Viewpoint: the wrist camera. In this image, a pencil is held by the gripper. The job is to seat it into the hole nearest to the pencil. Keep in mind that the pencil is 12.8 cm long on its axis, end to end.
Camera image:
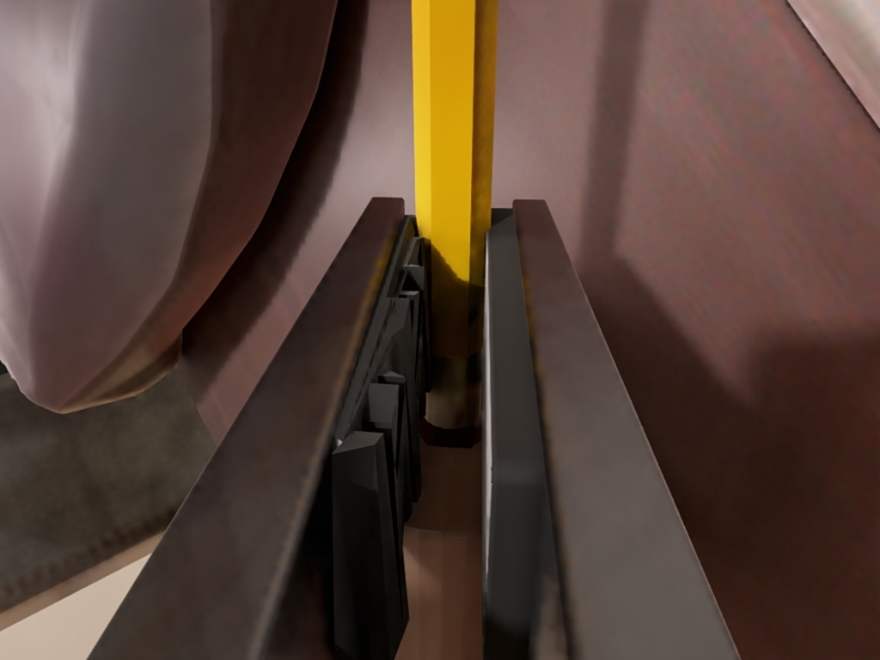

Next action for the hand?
It's lined up and straight, so slide it straight in.
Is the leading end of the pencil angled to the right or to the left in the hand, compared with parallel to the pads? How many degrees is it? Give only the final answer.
0°
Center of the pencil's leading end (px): (451, 411)
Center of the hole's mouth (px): (452, 423)
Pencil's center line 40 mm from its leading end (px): (454, 71)
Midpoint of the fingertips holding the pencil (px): (456, 279)
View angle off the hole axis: 54°
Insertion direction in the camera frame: [-0.01, 0.88, 0.48]
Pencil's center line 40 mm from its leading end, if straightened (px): (459, 71)
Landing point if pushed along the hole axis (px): (451, 424)
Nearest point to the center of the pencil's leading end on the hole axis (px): (452, 411)
